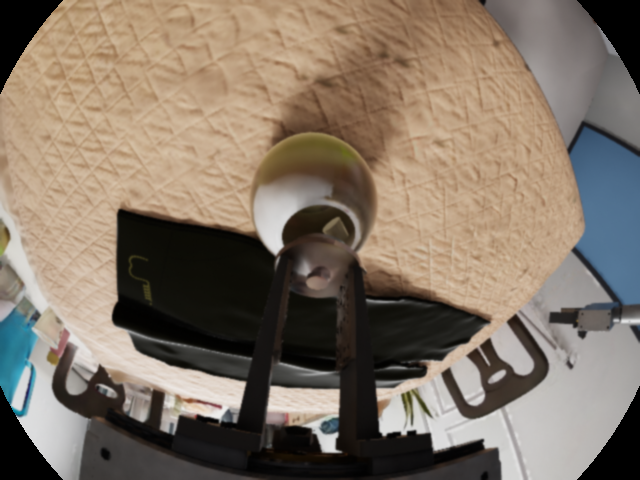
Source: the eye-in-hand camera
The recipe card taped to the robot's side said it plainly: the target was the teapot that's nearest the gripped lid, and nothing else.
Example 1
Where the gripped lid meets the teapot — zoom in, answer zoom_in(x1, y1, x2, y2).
zoom_in(240, 150, 410, 320)
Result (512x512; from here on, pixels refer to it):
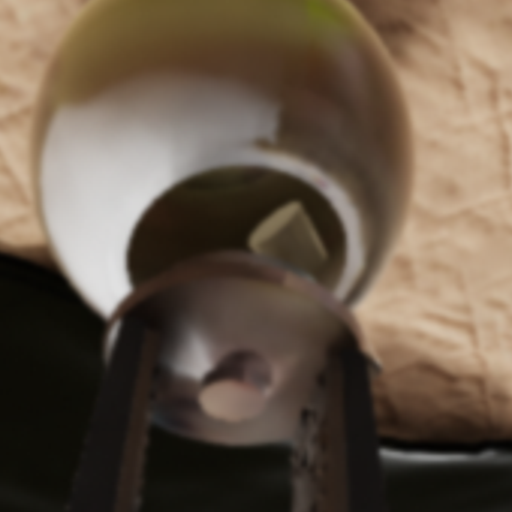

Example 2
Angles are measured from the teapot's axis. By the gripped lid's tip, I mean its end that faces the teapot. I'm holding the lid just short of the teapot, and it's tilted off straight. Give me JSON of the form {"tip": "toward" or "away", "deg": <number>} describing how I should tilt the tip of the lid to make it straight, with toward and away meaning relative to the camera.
{"tip": "away", "deg": 4}

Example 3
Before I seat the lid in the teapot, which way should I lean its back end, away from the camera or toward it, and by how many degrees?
Toward the camera, by 4 degrees.

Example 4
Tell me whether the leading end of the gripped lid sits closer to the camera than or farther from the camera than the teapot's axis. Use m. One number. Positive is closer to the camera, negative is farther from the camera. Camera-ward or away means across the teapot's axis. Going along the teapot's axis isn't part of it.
-0.0103

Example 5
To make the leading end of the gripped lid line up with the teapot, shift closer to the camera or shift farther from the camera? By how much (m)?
0.0103 m closer

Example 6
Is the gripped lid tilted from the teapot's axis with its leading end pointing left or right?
right

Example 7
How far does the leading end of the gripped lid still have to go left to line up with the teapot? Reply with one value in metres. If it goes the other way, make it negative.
-0.0018

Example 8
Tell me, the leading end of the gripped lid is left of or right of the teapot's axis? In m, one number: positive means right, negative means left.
-0.0018

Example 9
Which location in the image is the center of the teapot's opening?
(237, 263)

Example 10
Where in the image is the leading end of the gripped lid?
(236, 324)

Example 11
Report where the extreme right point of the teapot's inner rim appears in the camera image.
(348, 247)

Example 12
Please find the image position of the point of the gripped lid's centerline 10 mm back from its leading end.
(234, 366)

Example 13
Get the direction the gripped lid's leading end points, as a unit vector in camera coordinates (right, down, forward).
[0.04, -0.67, 0.74]

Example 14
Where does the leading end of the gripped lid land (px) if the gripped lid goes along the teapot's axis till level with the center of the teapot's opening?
(234, 308)

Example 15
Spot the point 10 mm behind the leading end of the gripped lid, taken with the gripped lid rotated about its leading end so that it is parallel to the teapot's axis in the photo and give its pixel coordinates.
(242, 363)

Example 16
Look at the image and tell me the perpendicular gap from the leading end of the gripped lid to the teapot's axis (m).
0.0105
